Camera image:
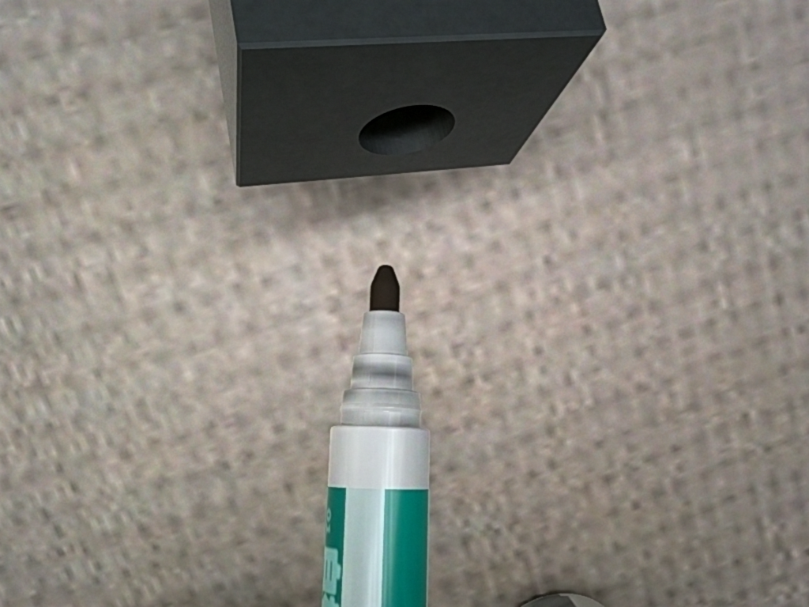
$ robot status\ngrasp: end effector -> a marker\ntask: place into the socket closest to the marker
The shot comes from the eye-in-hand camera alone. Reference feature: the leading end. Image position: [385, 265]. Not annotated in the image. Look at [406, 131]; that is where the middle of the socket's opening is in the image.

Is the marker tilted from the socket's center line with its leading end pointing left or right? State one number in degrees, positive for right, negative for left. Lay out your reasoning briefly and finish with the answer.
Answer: Leading end at [385, 265]
30 mm back along its center line: [379, 449]
If it were straight, that would be at [421, 445]
The difference has a component of 42.3 px left
At about 6.38 px/mm, that's 42.3 / 6.38 = 6.6 mm
Its rear end leans asin(6.6 / 30) = 13° that way, so its leading end points right
So: +13
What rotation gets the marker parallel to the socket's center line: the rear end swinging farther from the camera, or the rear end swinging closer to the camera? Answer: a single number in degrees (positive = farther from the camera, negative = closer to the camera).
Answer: -2
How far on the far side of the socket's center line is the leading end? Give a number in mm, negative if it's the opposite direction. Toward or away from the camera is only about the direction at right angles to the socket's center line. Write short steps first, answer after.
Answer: Leading end at [385, 265], socket at [406, 131]
Gap along the axis ≈ 21.1 mm
Pushed straight in, it lands at [363, 151]
Its miss has a component of 10.8 px farther from the camera
Scale that way ≈ 2.72 px/mm
Offset = 10.8 / 2.72 = 4.0 mm
So: +4.0
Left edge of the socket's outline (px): [358, 141]
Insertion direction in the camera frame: [-0.19, -0.95, 0.26]
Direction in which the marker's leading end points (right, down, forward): [0.03, -0.98, 0.21]
